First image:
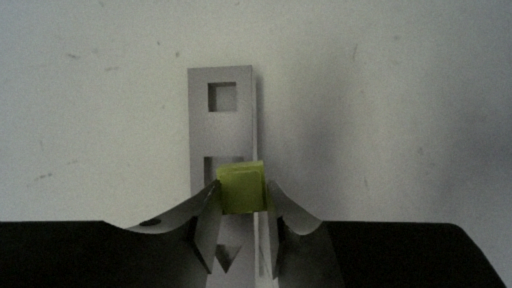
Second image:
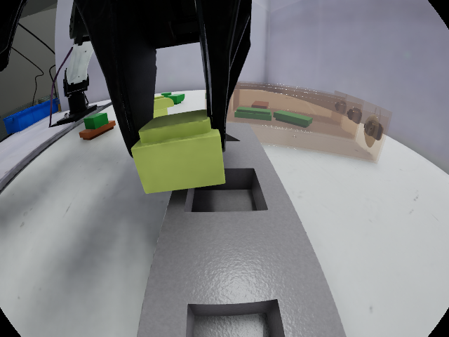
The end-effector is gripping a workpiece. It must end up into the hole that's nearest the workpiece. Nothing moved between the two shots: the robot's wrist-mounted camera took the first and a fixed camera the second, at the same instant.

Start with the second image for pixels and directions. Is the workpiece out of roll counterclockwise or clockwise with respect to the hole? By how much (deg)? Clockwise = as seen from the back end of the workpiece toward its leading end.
counterclockwise, 4°
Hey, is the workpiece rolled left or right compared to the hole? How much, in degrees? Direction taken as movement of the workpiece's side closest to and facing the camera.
right, 4°
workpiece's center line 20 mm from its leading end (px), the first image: [242, 190]
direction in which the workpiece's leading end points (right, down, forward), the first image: [-0.01, -0.08, 1.00]
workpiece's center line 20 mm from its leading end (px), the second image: [178, 127]
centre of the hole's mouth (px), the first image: [223, 176]
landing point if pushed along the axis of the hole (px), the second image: [188, 182]
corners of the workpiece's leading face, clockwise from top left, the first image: [220, 164], [262, 160], [266, 201], [224, 204]
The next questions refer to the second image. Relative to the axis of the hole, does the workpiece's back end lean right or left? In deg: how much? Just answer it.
left, 6°
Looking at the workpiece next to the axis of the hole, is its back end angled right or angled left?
left
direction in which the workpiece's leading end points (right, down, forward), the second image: [0.09, 0.88, 0.46]
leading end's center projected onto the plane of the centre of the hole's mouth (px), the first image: [244, 180]
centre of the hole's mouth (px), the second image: [224, 186]
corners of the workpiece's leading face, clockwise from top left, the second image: [160, 160], [218, 152], [225, 183], [144, 194]
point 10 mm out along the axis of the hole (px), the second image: [225, 167]
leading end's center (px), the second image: [186, 169]
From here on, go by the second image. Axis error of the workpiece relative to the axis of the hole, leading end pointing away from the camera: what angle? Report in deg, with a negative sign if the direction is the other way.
-3
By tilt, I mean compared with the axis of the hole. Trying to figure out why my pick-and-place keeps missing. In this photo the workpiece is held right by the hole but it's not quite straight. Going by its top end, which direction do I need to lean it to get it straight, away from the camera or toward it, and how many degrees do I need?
Toward the camera, 3°
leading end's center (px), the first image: [243, 182]
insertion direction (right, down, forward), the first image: [0.10, -0.03, 0.99]
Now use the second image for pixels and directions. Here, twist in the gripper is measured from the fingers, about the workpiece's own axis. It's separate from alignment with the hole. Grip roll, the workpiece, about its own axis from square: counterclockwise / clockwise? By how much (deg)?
counterclockwise, 5°
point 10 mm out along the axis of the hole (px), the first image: [220, 179]
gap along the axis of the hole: 7 mm
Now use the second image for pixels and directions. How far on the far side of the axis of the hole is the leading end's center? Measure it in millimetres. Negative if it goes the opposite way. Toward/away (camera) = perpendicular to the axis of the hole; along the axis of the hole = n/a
5
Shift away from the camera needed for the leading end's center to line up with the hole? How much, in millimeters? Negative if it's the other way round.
-5
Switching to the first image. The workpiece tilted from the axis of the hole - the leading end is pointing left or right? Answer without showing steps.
left
